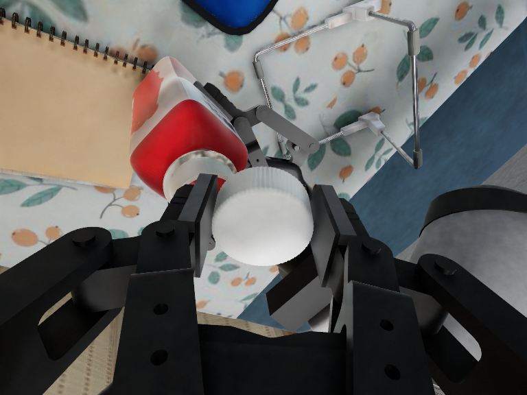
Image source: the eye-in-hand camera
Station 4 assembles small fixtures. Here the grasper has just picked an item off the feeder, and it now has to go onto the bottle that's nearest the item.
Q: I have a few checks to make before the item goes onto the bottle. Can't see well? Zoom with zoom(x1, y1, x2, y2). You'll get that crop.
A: zoom(120, 20, 390, 290)
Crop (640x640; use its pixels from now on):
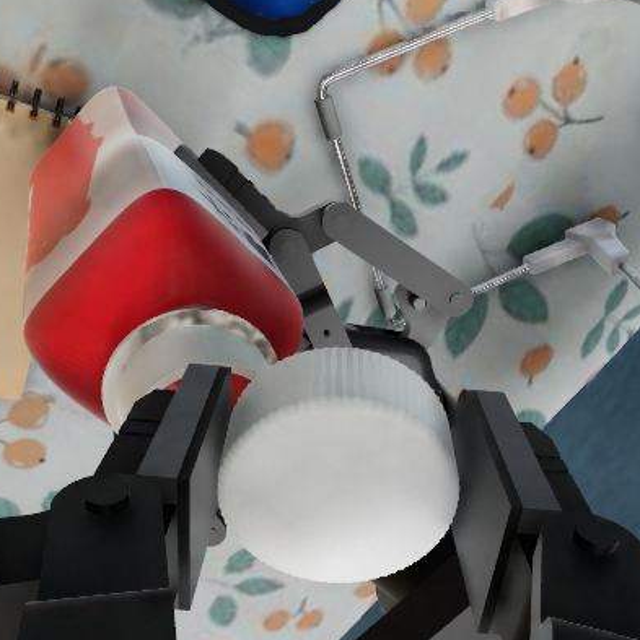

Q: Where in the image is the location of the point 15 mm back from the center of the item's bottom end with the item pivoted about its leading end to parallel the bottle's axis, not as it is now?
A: (369, 494)

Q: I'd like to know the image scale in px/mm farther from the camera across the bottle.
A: 3.8

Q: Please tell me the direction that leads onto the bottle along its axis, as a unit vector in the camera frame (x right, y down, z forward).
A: [-0.34, -0.55, 0.76]

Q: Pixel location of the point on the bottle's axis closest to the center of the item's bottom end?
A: (235, 506)

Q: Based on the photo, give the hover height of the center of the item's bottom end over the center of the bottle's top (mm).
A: 24 mm

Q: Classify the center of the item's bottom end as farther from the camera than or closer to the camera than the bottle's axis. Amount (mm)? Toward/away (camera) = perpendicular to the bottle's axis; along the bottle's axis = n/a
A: Closer, 3 mm

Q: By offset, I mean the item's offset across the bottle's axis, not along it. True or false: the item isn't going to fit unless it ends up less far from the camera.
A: False

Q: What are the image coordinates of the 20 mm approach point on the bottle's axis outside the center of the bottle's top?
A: (230, 492)

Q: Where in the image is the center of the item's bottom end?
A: (338, 443)

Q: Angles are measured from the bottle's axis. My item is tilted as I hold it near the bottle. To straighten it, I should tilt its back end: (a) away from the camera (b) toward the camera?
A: a

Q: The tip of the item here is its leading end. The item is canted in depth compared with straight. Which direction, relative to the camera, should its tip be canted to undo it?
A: Toward the camera

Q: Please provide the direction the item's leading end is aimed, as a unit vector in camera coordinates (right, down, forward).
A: [0.01, -0.57, 0.82]

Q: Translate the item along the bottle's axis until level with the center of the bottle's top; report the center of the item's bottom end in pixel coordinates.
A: (300, 377)

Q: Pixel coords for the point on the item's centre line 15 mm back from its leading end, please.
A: (337, 496)

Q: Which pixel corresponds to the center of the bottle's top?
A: (209, 432)

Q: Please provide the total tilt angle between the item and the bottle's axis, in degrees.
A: 21°
